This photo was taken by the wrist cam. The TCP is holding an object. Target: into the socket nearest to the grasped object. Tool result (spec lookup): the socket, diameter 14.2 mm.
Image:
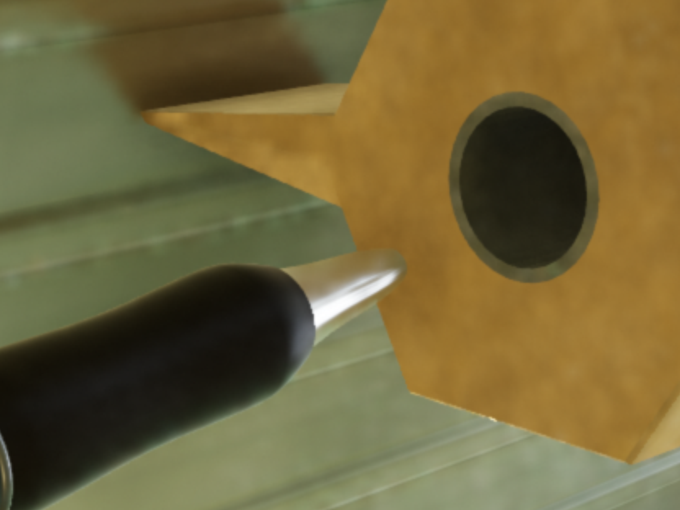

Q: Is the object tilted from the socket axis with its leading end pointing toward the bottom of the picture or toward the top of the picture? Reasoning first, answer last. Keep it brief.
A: Leading end at [394, 265]
30 mm back along its center line: [146, 372]
If it were straight, that would be at [101, 335]
The difference has a component of 44.9 px toward the bottom of the picture
At about 14.14 px/mm, that's 44.9 / 14.14 = 3.2 mm
Its rear end leans asin(3.2 / 30) = 6° that way, so its leading end points toward the top of the picture
So: up

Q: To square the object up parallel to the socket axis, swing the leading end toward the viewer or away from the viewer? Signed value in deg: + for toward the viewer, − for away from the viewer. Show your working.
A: Leading end at [394, 265]
30 mm back along its center line: [146, 372]
If it were straight, that would be at [101, 335]
The difference has a component of 31.1 px toward the viewer
At about 8.27 px/mm, that's 31.1 / 8.27 = 3.8 mm
Its rear end leans asin(3.8 / 30) = 7° that way, so its leading end points away from the viewer
So: 7

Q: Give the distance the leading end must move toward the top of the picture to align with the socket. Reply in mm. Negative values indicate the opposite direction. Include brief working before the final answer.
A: Leading end at [394, 265], socket at [520, 188]
Gap along the axis ≈ 16.8 mm
Pushed straight in, it lands at [529, 232]
Its miss has a component of 45.0 px toward the bottom of the picture
Scale that way ≈ 11.5 px/mm
Offset = 45.0 / 11.5 = 3.9 mm
So: 3.9
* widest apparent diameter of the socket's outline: 163 px
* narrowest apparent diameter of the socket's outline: 125 px
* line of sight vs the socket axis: 41 degrees
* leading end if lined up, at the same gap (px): [385, 217]
